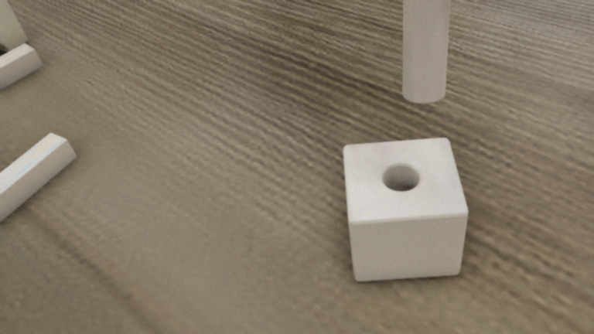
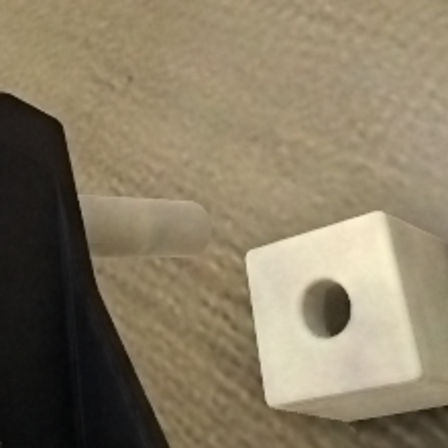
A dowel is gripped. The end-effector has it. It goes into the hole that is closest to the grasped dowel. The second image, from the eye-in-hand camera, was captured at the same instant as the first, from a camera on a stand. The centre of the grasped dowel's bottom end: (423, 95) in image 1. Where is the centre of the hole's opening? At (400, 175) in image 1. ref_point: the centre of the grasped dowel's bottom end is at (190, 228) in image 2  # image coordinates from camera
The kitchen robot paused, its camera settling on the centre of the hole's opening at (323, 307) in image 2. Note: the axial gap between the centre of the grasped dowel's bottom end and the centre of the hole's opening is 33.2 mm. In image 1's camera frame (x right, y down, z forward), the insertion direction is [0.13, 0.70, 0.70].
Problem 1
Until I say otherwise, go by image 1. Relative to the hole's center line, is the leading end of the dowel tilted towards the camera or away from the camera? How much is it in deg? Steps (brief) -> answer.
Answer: If it were straight, the dowel would be seen about 52° from end-on
It's seen about 63° from end-on
Its rear end leans 63 - 52 = 11° away from the camera, so its leading end points towards the camera
=> towards, 11°
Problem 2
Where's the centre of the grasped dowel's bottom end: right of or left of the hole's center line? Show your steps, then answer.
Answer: Leading end at (423, 95), hole at (400, 175)
Gap along the axis ≈ 33.2 mm
Pushed straight in, it lands at (419, 197)
Its miss has a component of 18.9 px right
Scale that way ≈ 3.89 px/mm
Offset = 18.9 / 3.89 = 4.9 mm
=> right
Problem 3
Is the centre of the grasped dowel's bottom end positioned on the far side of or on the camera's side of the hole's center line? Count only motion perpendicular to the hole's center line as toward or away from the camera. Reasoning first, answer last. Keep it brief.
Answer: Image 1: leading end at (423, 95), hole at (400, 175)
Image 2: leading end at (190, 228), hole at (323, 307)
Let g be the gap along the axis, d the offset away from image 1's camera, and s the offset to the right in image 1
s ≈ 4.9 mm
In image 1 it looks 17.3 mm out along the axis: 0.69 g + 0.73 d - 0.02 s = 17.3
In image 2 it looks -5.5 mm across the axis (down is positive): 0.94 d + 0.33 s = -5.5
Solving: g = 33.2 mm, d = -7.6 mm
=> camera's side
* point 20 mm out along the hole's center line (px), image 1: (401, 118)
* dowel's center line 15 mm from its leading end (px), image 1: (425, 27)
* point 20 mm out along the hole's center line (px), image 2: (261, 288)
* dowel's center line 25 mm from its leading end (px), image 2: (89, 226)
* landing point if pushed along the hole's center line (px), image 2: (297, 267)
